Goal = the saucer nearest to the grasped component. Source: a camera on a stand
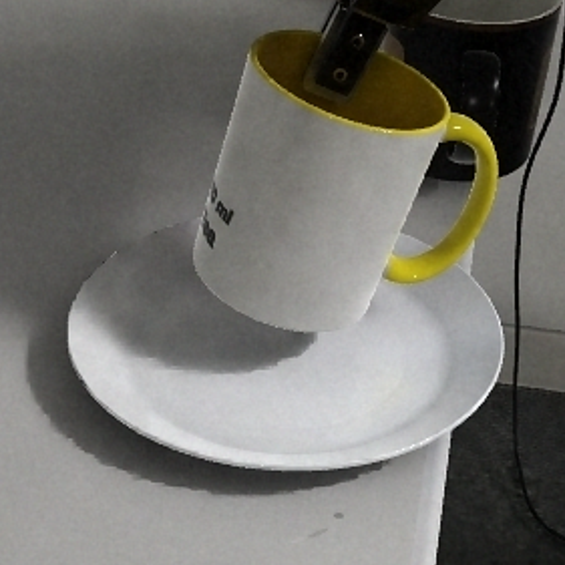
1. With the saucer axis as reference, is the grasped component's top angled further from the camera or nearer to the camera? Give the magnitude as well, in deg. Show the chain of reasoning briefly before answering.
If it were straight, the grasped component would be seen about 56° from end-on
It's seen about 59° from end-on
Its top leans 59 - 56 = 3° further from the camera, so its leading end points nearer to the camera
Final answer: Further, 3°

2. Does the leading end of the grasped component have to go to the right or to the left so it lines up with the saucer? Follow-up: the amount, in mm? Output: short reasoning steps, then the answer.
Leading end at (280, 278), saucer at (286, 321)
Gap along the axis ≈ 14.1 mm
Pushed straight in, it lands at (279, 305)
Its miss has a component of 7.6 px to the left
Scale that way ≈ 2.27 px/mm
Offset = 7.6 / 2.27 = 3.3 mm
Final answer: Right, 3.3 mm

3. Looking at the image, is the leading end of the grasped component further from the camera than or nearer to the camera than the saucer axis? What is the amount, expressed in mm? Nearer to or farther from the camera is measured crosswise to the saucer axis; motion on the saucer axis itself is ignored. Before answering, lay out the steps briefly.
Leading end at (280, 278), saucer at (286, 321)
Gap along the axis ≈ 14.1 mm
Pushed straight in, it lands at (279, 305)
Its miss has a component of 15.5 px further from the camera
Scale that way ≈ 1.32 px/mm
Offset = 15.5 / 1.32 = 11.7 mm
Final answer: Further, 11.7 mm

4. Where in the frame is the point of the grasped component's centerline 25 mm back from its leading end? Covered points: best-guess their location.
(297, 230)

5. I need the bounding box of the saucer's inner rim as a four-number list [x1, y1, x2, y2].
[75, 211, 498, 462]

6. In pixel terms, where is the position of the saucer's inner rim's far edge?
(290, 212)

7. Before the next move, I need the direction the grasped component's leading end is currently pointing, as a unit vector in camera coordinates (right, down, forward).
[-0.28, 0.74, 0.61]
